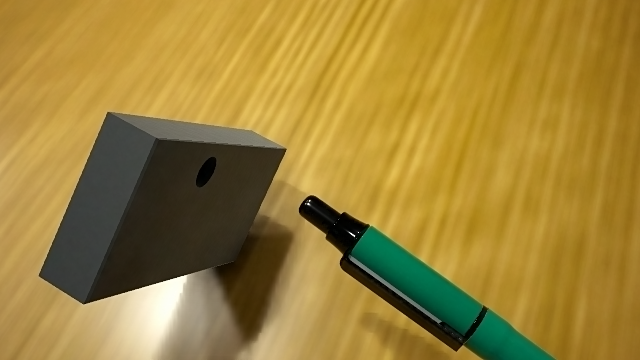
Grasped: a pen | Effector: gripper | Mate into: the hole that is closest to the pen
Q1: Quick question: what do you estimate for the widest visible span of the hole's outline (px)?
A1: 34 px
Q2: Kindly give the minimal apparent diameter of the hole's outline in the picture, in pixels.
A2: 13 px
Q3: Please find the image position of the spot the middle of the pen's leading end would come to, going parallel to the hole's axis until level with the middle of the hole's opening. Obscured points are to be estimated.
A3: [211, 153]
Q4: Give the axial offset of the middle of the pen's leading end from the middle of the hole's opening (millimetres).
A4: 30 mm
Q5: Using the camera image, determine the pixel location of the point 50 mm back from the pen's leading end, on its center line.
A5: [459, 314]
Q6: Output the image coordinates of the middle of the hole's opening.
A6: [206, 172]
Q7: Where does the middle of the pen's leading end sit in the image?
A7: [303, 202]
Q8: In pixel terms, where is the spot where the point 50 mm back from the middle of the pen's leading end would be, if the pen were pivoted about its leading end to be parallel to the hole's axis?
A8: [473, 293]
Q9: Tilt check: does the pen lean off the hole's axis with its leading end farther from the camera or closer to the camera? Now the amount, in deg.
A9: closer, 6.7°
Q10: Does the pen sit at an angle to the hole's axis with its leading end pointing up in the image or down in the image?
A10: up
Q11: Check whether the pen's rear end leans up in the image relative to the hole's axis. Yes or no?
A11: no
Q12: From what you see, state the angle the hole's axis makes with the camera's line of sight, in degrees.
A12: 67.2°
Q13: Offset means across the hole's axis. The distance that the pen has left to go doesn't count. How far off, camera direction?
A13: 3 mm too close to the camera.
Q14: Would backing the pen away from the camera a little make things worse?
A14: No
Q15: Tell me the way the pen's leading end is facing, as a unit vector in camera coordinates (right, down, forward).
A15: [-0.81, -0.57, 0.15]
